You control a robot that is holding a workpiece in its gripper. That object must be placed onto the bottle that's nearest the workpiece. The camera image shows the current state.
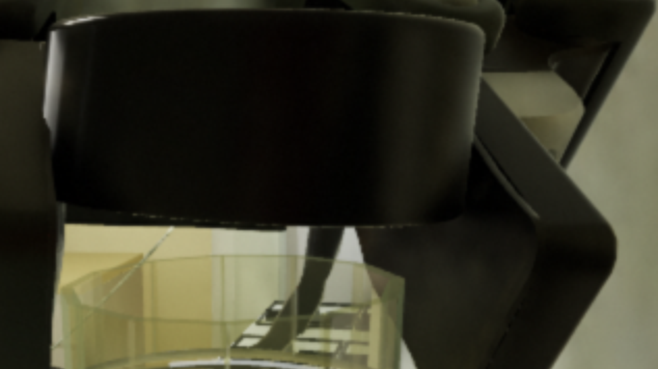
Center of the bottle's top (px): [223, 283]
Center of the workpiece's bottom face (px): [235, 199]
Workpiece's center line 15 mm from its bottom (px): [251, 40]
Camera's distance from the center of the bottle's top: 9.2 cm
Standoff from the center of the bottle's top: 8.9 mm
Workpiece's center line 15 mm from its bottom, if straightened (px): [234, 40]
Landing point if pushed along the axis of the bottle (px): [235, 285]
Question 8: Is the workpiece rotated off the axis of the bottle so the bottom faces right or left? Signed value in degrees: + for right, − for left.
-6
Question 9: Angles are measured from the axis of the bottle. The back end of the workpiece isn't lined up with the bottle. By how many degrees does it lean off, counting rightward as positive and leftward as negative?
+6°
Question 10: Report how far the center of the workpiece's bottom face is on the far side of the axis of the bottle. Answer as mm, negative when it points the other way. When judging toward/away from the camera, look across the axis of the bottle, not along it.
-1.5
